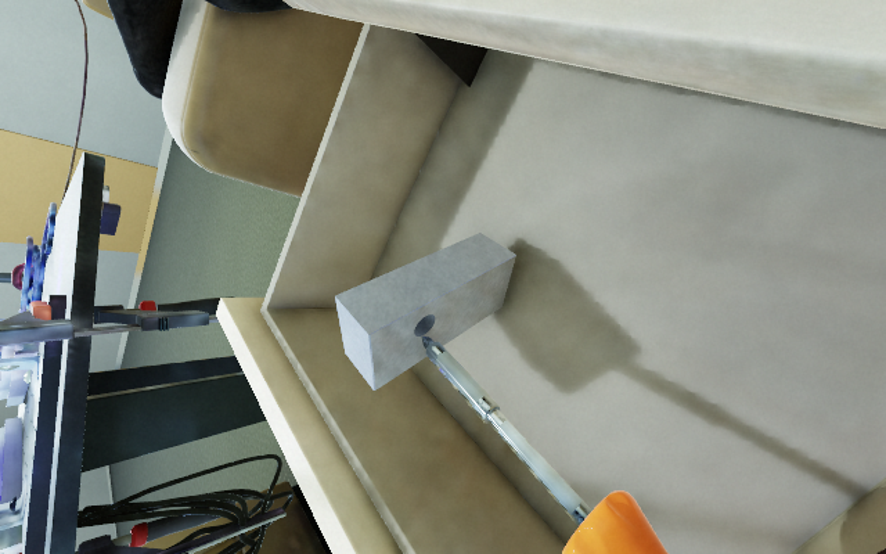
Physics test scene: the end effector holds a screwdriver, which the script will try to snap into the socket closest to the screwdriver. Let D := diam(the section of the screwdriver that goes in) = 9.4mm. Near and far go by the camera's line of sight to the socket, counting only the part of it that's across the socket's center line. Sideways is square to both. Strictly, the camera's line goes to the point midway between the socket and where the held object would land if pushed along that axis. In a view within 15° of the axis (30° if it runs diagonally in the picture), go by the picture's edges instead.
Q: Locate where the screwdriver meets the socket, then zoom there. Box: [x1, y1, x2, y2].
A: [350, 270, 490, 410]
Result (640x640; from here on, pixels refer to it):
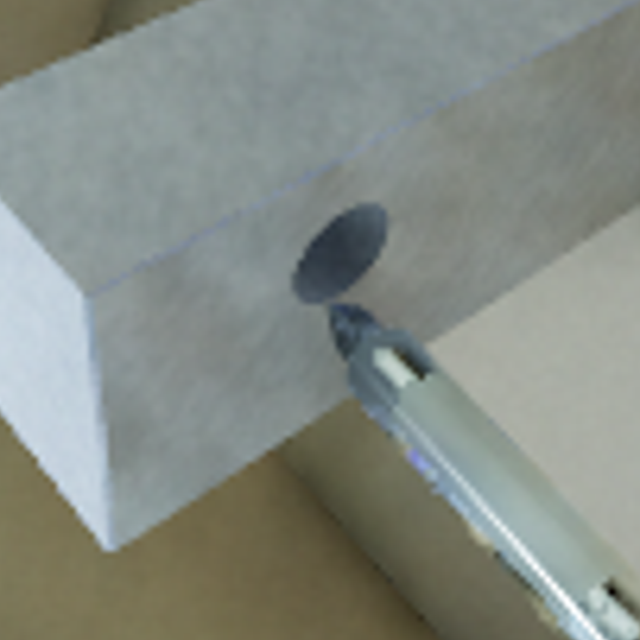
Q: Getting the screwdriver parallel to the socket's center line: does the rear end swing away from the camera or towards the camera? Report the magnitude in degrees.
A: 12° away
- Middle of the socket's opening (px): (342, 254)
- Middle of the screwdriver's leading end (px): (329, 305)
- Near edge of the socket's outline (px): (319, 231)
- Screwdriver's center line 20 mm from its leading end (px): (422, 408)
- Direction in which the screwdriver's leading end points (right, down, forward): [-0.55, -0.43, 0.72]
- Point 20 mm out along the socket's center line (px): (454, 361)
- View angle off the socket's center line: 60°
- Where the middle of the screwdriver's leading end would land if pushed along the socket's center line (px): (315, 291)
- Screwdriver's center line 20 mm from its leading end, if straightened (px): (441, 415)
